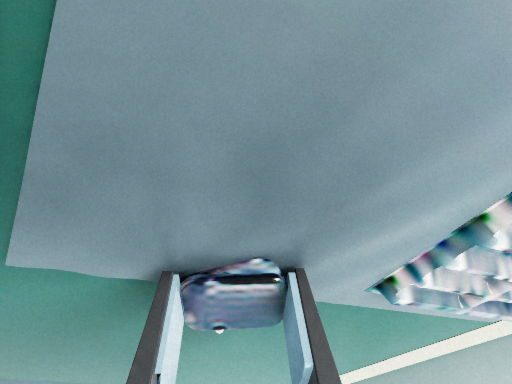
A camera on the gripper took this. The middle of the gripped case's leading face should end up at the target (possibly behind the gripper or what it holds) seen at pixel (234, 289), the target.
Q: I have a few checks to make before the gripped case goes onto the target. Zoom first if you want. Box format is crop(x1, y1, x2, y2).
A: crop(120, 184, 320, 384)
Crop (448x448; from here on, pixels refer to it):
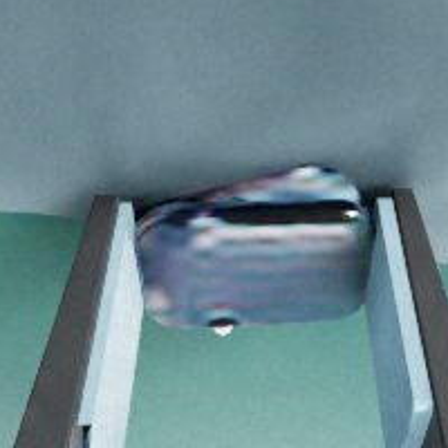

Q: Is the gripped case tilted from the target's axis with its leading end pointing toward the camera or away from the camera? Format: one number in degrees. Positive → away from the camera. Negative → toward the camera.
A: +11

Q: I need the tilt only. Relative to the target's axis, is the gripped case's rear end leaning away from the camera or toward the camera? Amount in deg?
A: Toward, 11 degrees

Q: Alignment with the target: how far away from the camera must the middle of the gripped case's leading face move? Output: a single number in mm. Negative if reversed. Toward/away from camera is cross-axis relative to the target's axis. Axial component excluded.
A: -0.2
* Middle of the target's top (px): (255, 237)
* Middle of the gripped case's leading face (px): (256, 257)
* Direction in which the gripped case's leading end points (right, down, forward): [-0.07, -0.59, 0.81]
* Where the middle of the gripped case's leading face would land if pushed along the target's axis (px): (255, 237)
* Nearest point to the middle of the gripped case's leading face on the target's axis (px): (256, 256)
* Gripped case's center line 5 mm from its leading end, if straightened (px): (257, 281)
